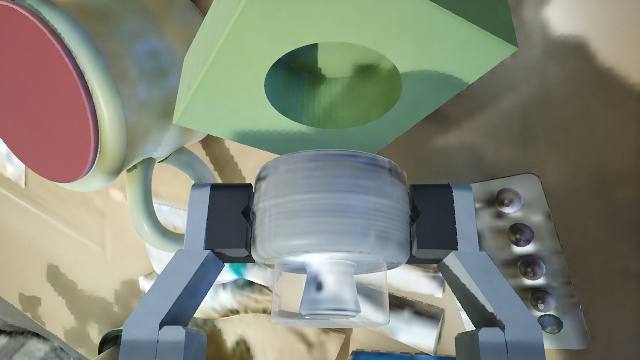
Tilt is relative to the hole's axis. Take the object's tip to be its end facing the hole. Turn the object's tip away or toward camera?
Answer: away
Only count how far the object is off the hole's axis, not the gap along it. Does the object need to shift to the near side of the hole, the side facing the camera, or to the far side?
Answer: far
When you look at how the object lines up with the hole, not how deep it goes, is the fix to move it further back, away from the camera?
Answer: Yes
